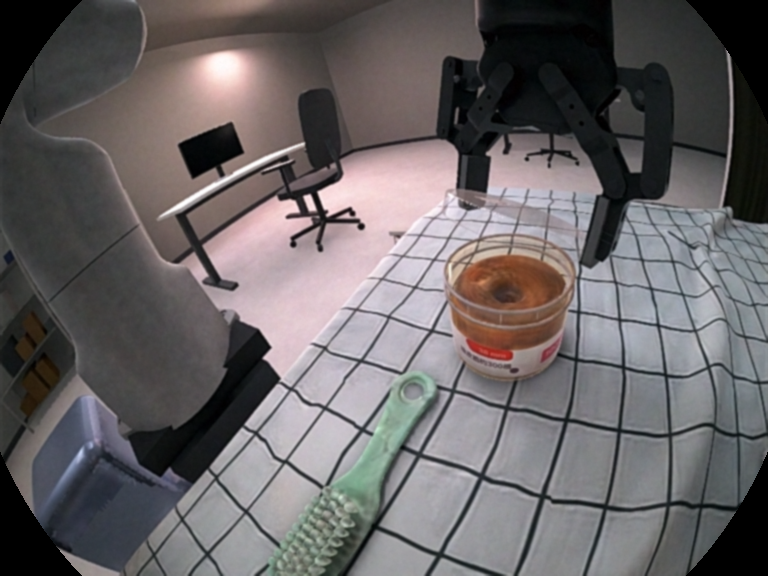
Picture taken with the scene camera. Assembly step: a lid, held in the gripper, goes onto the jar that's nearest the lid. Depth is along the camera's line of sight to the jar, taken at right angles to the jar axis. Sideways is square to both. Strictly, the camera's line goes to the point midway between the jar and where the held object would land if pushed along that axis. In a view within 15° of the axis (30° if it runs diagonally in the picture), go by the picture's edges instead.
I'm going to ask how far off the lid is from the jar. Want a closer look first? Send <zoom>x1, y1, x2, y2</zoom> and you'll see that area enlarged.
<zoom>410, 130, 650, 370</zoom>
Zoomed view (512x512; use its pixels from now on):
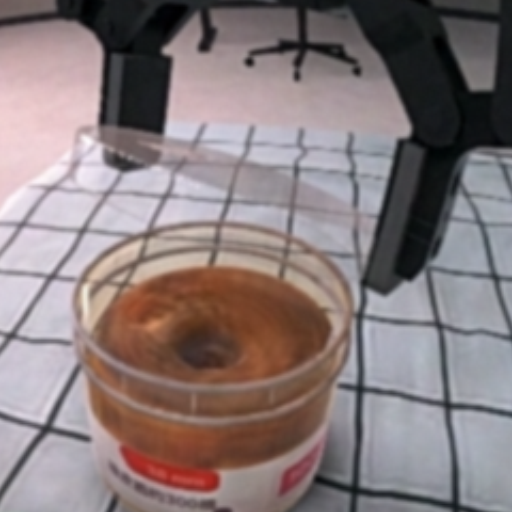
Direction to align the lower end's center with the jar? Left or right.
left
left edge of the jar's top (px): (70, 287)
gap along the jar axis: 23.0 mm
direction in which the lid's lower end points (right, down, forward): [-0.15, 0.87, 0.47]
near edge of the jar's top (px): (208, 390)
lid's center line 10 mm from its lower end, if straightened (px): (219, 177)
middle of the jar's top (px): (211, 288)
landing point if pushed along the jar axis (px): (221, 283)
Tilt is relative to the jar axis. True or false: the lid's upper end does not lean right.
false
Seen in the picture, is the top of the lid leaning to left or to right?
right
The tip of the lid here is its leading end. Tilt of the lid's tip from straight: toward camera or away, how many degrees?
Toward, 16°
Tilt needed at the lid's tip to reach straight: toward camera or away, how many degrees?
Away, 16°
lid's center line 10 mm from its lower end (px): (230, 176)
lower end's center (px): (220, 211)
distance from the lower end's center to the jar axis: 3.7 mm
